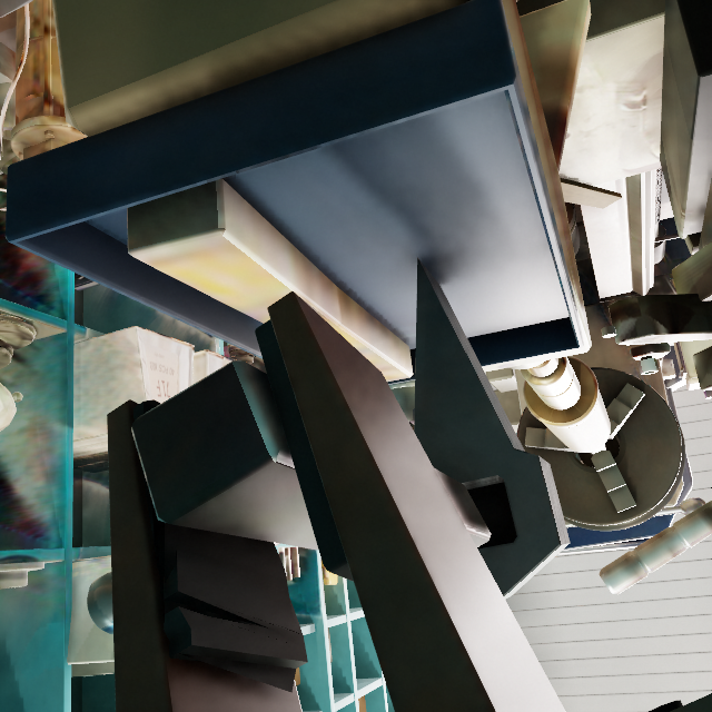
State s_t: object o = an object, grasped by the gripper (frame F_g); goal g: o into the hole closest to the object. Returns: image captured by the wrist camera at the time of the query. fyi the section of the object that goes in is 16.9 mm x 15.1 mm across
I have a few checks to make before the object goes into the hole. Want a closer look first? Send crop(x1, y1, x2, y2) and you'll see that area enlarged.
crop(350, 400, 540, 590)
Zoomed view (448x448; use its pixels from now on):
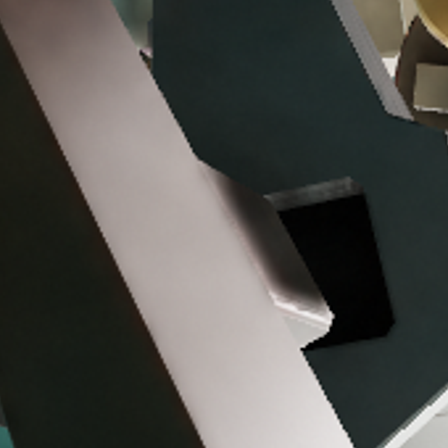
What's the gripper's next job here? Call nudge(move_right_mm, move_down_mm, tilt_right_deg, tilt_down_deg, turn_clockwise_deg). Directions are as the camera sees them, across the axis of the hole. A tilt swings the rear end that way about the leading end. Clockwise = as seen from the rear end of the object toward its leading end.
nudge(4.6, -3.0, 4, 6, 18)
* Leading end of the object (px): [233, 300]
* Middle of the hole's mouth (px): [293, 270]
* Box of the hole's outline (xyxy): [194, 174, 397, 366]
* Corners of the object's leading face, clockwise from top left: [131, 275], [269, 192], [342, 327], [198, 410]
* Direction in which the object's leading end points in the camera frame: [0.42, 0.32, 0.85]
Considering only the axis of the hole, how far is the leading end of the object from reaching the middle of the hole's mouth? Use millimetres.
Hard to tell from nearly end-on: roughly 0 to 19 mm. A side view would help.
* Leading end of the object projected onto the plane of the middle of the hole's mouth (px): [251, 300]
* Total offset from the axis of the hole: 5 mm
